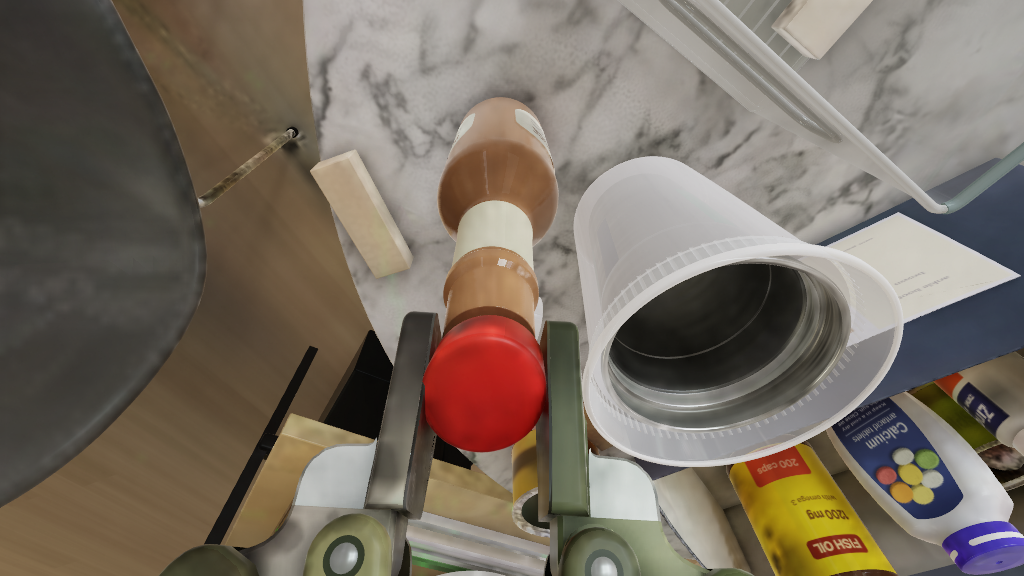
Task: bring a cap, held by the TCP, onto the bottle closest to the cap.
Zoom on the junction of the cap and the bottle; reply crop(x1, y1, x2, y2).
crop(410, 240, 620, 450)
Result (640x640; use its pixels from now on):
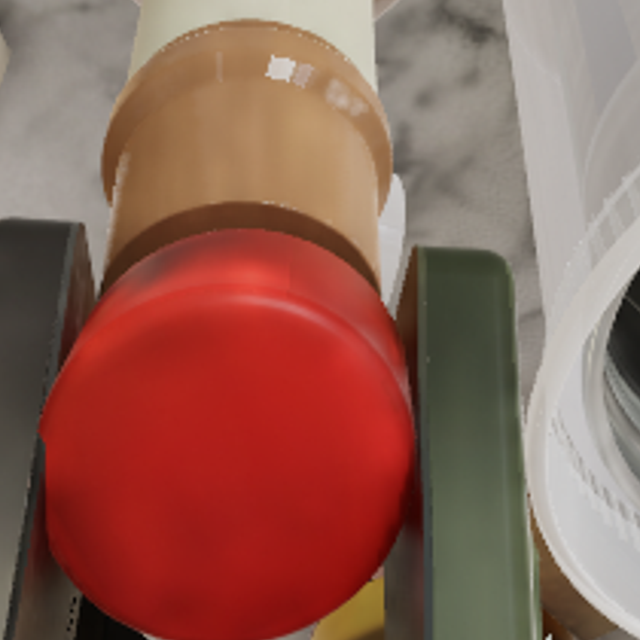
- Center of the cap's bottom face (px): (238, 395)
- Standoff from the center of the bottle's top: 10.3 mm
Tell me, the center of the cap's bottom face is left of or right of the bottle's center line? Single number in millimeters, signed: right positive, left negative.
-0.1
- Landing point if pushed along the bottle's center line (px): (240, 299)
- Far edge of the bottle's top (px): (238, 418)
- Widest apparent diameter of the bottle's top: 287 px
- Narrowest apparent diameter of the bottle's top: 215 px
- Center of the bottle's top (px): (240, 316)
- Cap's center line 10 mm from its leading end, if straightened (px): (235, 507)
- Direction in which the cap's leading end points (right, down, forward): [-0.03, -0.26, 0.97]
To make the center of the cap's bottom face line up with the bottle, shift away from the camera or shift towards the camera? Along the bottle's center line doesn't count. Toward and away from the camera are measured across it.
Away
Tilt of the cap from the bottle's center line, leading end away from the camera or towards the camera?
Away
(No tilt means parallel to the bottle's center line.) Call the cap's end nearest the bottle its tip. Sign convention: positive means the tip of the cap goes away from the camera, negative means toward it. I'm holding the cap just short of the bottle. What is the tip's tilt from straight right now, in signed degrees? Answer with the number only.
19.6
